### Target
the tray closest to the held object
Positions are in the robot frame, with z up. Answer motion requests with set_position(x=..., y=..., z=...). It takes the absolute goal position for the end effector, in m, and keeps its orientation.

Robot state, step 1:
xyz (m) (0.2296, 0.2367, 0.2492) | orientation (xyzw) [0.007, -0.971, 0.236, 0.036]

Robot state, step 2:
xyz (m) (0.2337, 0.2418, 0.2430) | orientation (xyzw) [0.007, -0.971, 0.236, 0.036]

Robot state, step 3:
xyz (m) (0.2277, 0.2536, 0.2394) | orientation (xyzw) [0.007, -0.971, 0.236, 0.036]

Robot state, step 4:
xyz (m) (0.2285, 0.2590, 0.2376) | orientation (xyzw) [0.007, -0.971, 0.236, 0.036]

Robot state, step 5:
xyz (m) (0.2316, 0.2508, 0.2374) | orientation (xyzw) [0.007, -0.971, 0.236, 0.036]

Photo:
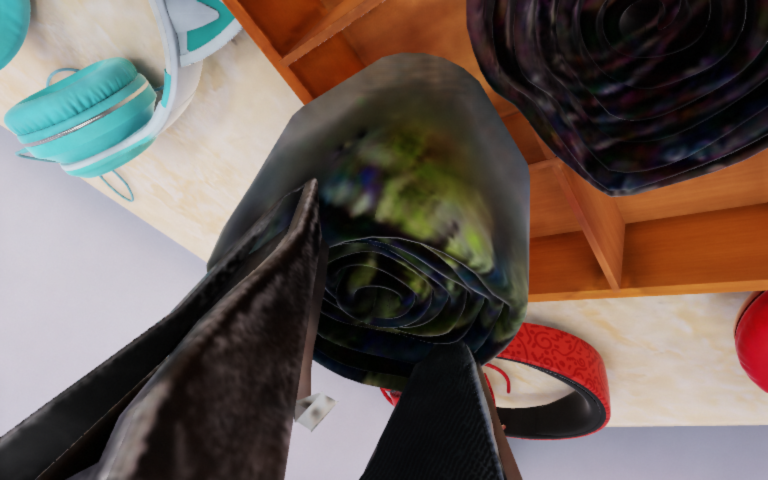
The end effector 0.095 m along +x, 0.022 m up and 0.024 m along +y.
set_position(x=0.3266, y=0.2748, z=0.2594)

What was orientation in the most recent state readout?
[0.007, -0.971, 0.236, 0.036]

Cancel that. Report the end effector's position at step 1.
(0.2296, 0.2367, 0.2492)

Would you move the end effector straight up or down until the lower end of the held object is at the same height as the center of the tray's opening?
set_position(x=0.2316, y=0.2508, z=0.2050)
